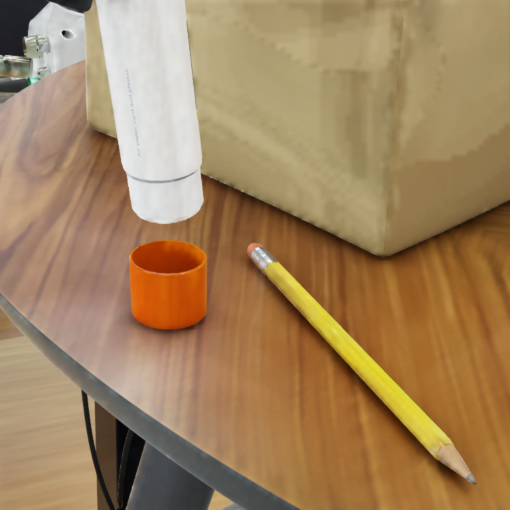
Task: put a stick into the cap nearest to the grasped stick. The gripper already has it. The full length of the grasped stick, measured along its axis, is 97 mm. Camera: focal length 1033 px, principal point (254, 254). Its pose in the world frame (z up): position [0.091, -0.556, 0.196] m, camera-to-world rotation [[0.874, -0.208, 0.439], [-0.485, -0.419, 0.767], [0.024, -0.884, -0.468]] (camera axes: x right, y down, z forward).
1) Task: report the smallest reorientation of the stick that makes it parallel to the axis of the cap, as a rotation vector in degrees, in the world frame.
[0, 6, 0]
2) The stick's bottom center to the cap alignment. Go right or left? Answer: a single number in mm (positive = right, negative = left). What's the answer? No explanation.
-0.5
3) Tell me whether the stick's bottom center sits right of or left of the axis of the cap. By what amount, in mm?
right, 0.5 mm
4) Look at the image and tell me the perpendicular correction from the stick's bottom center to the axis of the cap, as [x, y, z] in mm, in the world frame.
[0.3, 2.0, 0.0]
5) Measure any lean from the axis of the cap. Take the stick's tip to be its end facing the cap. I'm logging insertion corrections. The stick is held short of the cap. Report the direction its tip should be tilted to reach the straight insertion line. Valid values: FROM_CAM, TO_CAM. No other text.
TO_CAM
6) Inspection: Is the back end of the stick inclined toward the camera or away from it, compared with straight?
The back end is inclined 2.8° toward the camera.
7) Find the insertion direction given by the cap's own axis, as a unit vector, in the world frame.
[0.00, 0.00, -1.00]
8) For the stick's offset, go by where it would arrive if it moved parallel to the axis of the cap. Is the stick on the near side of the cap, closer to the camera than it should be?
Yes
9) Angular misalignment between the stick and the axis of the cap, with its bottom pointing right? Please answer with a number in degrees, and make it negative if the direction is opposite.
+5.1
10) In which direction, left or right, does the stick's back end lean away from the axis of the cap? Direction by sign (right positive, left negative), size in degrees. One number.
-5.1
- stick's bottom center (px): (168, 209)
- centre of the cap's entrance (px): (167, 257)
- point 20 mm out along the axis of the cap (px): (167, 206)
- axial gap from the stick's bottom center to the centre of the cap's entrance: 19.6 mm
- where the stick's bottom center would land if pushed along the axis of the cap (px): (169, 259)
